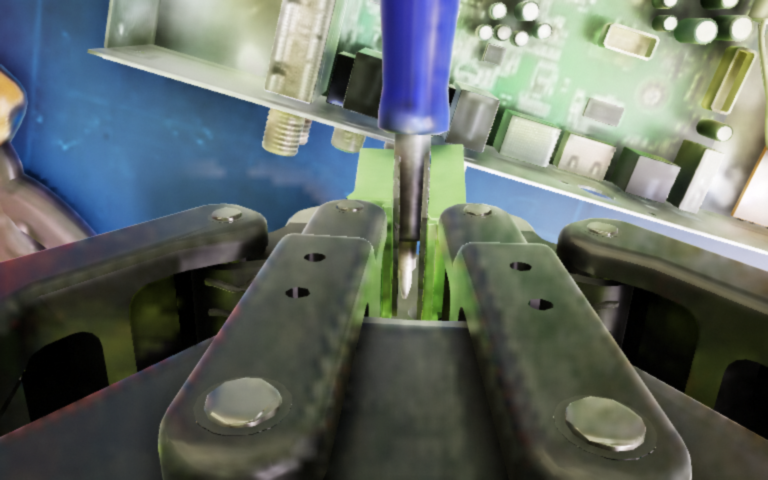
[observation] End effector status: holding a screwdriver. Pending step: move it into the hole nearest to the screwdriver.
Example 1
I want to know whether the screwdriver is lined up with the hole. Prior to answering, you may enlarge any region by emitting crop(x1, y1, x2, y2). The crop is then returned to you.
crop(270, 180, 470, 380)
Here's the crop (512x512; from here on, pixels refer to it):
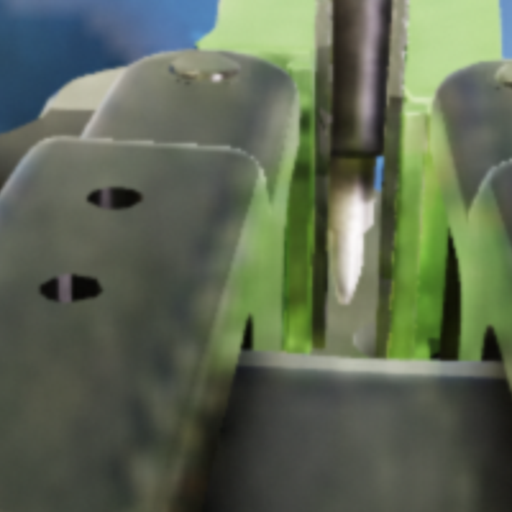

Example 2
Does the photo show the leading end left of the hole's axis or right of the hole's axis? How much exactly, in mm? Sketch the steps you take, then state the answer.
Leading end at x=344, y=302, hole at x=406, y=341
Gap along the axis ≈ 1.1 mm
Pushed straight in, it lands at x=343, y=313
Its miss has a component of 64.9 px left
Scale that way ≈ 11.28 px/mm
Offset = 64.9 / 11.28 = 5.8 mm
Final answer: left, 5.8 mm

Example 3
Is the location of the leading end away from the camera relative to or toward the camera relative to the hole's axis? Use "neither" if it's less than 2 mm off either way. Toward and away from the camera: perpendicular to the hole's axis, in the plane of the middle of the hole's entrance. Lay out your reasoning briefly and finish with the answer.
Leading end at x=344, y=302, hole at x=406, y=341
Gap along the axis ≈ 1.1 mm
Pushed straight in, it lands at x=343, y=313
Its miss has a component of 24.4 px away from the camera
Scale that way ≈ 4.95 px/mm
Offset = 24.4 / 4.95 = 4.9 mm
Final answer: away

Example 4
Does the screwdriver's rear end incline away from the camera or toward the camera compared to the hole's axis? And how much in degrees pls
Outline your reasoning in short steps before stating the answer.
Leading end at x=344, y=302
20 mm back along its center line: x=355, y=84
If it were straight, that would be at x=355, y=90
The difference has a component of 8.5 px away from the camera
At about 3.45 px/mm, that's 8.5 / 3.45 = 2.5 mm
Its rear end leans asin(2.5 / 20) = 7° that way, so its leading end points toward the camera
Final answer: away, 7°
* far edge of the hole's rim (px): x=407, y=318
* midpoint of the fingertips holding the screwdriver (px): x=355, y=57
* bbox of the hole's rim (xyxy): [353, 318, 461, 367]
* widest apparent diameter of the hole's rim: 108 px
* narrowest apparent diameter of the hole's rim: 48 px
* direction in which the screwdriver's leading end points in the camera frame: [-0.04, 0.97, 0.22]
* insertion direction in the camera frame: [-0.04, 0.94, 0.34]
